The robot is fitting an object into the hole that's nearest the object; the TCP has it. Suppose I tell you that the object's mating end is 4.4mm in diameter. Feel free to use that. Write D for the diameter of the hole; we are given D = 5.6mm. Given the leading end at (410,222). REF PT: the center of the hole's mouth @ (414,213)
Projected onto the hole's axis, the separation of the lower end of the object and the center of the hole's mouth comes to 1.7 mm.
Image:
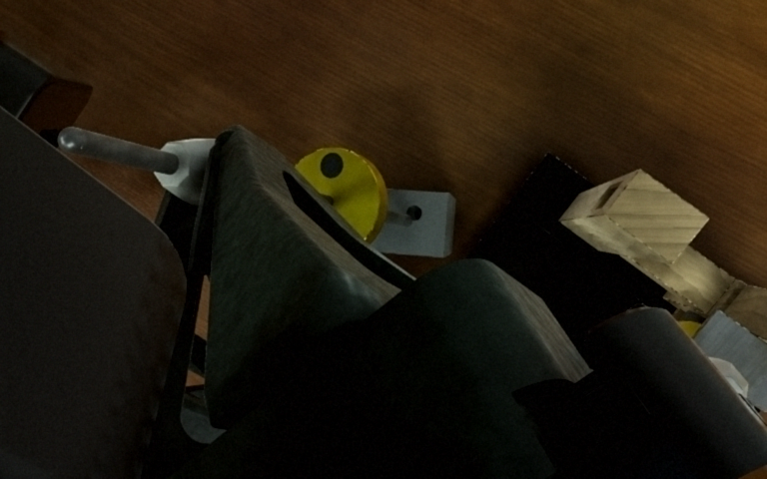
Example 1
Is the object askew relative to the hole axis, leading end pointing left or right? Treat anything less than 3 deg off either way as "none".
Right
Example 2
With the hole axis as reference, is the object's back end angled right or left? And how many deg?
13.3 deg left
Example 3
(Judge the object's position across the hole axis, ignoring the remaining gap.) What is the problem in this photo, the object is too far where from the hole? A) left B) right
A
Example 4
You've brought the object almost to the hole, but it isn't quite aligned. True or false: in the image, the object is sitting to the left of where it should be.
True
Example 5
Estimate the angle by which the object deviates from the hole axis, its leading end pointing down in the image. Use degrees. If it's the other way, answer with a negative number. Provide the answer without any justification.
+4.1
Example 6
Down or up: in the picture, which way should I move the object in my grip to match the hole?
up
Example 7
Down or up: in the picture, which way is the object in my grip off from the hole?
down
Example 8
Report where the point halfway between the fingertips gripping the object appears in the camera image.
(222,166)
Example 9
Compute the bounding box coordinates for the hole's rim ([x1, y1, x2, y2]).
[406, 205, 421, 220]
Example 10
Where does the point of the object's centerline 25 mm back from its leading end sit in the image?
(383,215)
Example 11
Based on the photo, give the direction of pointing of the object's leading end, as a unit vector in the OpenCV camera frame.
[0.38, 0.06, 0.92]
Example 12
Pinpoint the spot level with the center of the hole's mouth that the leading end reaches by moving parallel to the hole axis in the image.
(410,222)
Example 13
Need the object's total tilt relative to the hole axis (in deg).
14.0
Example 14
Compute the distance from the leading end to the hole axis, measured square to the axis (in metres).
0.0035
